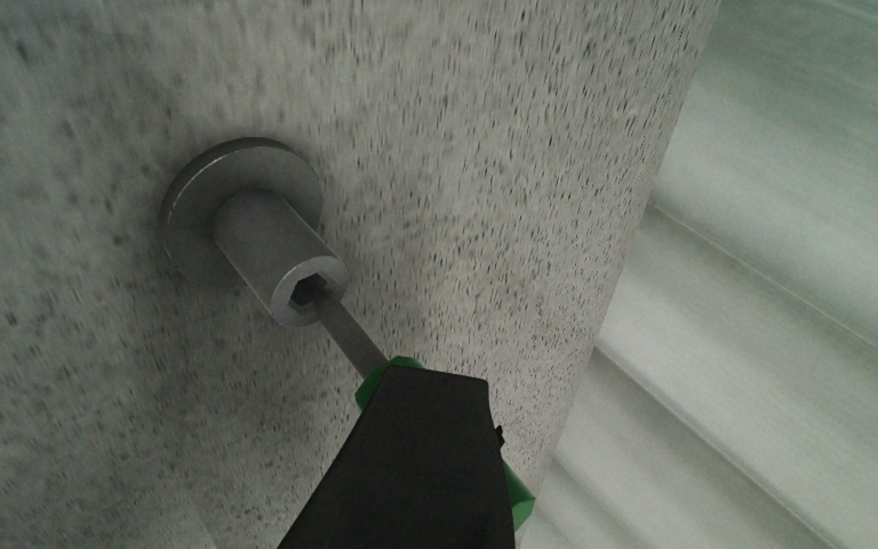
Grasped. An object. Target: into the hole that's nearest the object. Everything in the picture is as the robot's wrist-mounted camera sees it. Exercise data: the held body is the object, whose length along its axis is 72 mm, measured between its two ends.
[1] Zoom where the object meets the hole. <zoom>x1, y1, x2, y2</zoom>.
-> <zoom>250, 260, 380, 390</zoom>
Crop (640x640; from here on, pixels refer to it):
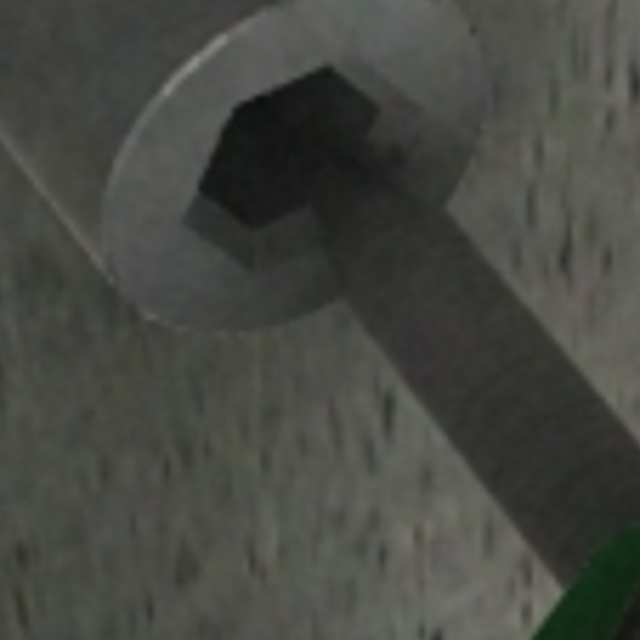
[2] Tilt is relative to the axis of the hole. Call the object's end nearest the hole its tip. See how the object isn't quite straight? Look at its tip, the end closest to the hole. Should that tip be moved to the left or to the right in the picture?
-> Left
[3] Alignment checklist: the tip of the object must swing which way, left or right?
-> left
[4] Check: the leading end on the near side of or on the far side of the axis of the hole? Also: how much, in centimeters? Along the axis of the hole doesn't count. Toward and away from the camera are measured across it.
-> far side, 0.17 cm
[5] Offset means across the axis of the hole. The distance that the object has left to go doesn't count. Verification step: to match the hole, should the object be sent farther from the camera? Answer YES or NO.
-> NO
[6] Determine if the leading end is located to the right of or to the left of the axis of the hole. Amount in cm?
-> right, 0.07 cm
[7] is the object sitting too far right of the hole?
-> yes
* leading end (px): [332, 177]
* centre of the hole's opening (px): [305, 165]
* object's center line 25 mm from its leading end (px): [592, 503]
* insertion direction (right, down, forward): [-0.61, -0.57, 0.55]
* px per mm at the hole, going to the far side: 12.9
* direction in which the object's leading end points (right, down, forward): [-0.59, -0.59, 0.55]
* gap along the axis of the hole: 0.04 cm
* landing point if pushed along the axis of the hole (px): [329, 173]
